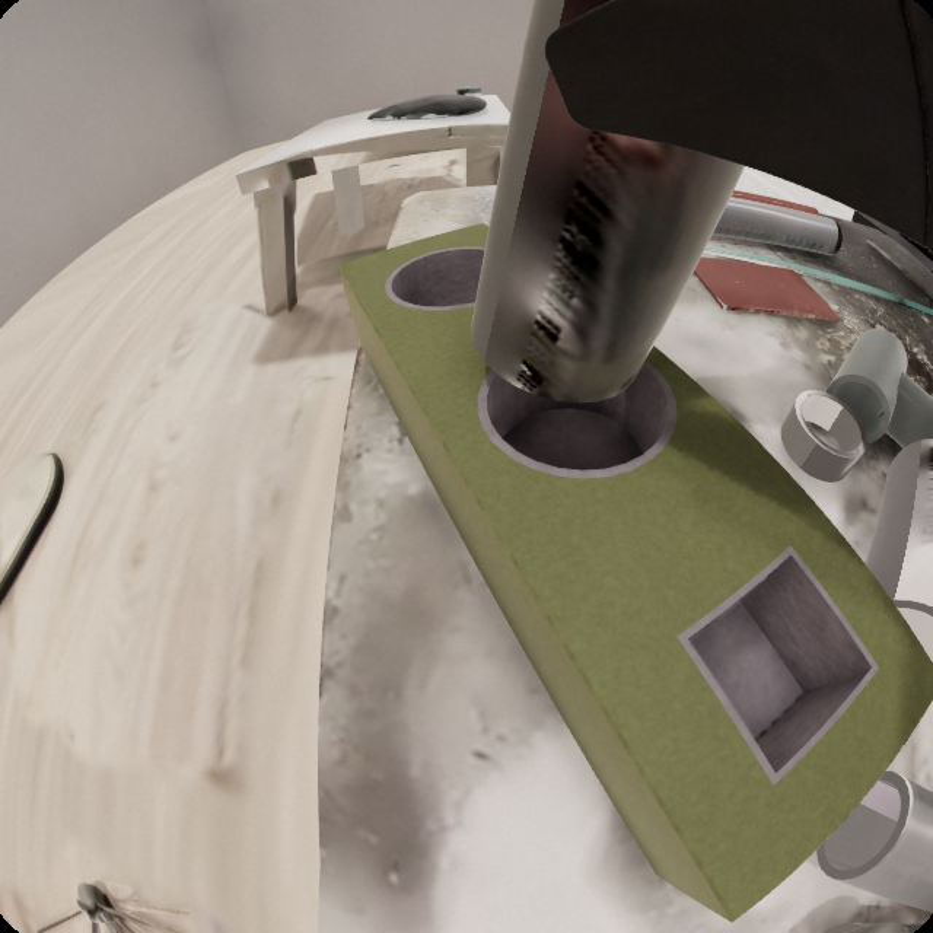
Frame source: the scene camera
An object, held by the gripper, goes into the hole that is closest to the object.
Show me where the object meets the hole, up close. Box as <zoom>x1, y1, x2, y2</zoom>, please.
<zoom>350, 90, 820, 560</zoom>
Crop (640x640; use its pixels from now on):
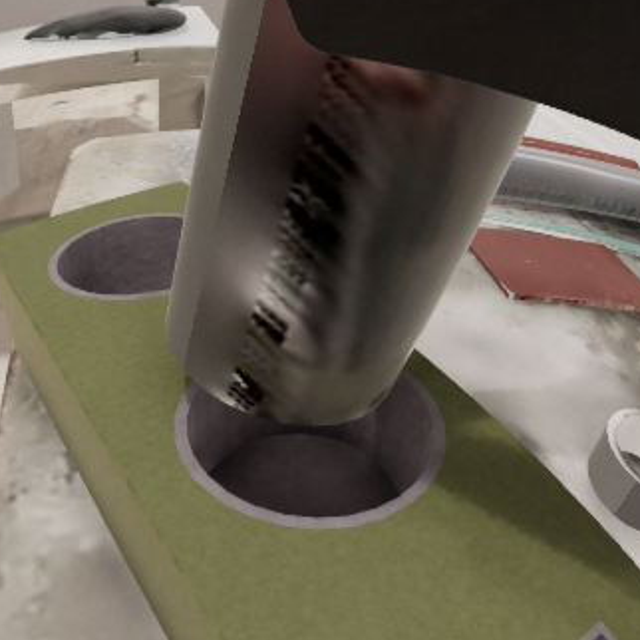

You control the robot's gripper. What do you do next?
Swing the object's rear end 13 degrees to the left and 2 degrees further from the camera, pivoting on its lower end. Move the object 5.1 mm to the right and 7.8 mm nearer to the camera. Then guide it straight in.
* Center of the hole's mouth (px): (312, 418)
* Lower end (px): (283, 338)
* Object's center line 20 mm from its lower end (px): (326, 220)
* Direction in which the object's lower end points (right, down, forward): [-0.13, 0.53, 0.84]
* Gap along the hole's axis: 7.7 mm
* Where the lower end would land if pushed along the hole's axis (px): (281, 379)
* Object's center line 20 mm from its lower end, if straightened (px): (288, 210)
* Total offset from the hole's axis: 9.3 mm
